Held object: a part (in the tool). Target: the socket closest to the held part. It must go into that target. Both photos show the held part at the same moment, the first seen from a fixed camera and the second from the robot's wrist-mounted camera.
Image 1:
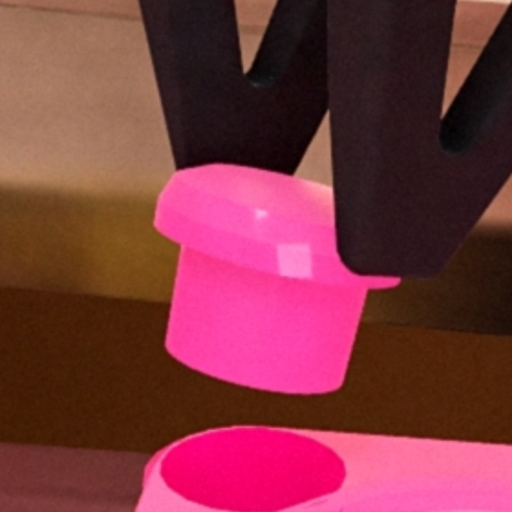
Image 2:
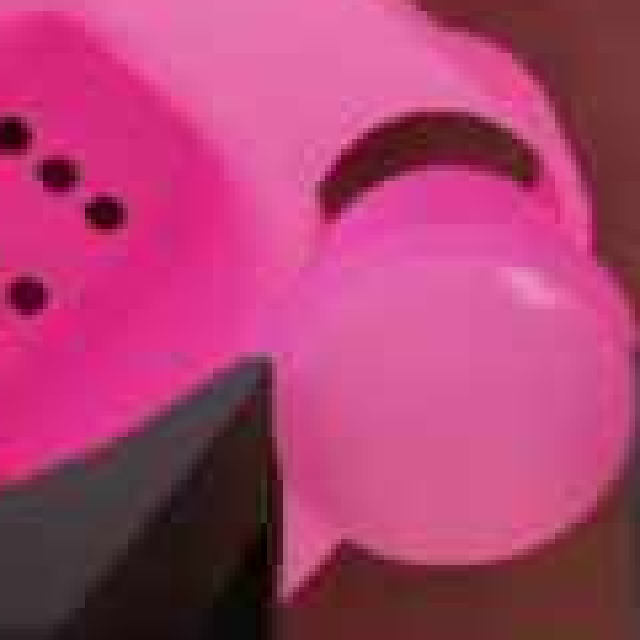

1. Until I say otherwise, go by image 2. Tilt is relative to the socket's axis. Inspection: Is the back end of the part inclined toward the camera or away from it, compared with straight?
The back end is inclined 12° away from the camera.
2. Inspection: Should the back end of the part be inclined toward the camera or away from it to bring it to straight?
The back end should be inclined 12° toward the camera.
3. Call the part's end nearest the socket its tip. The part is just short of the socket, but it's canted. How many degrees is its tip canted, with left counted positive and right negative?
-2°
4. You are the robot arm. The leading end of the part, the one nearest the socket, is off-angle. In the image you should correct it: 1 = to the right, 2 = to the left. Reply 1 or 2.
2
